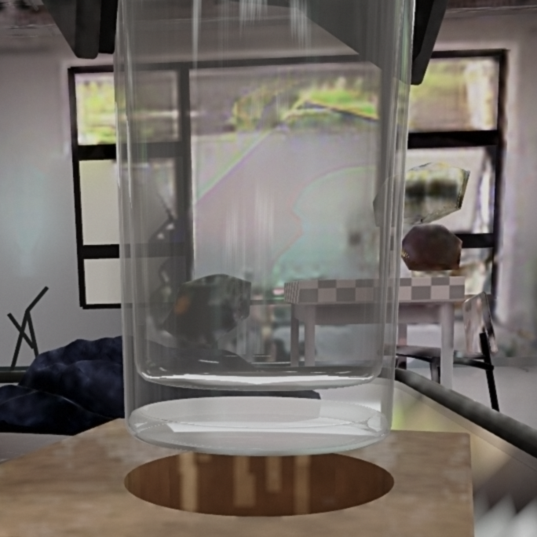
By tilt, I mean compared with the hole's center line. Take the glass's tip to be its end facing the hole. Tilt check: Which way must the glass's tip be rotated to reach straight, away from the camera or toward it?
The tip must be rotated 2° away from the camera.
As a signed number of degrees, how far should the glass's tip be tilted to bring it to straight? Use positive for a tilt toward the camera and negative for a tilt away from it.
-2°
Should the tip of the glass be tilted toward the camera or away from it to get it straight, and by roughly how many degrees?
Away from the camera, 2°
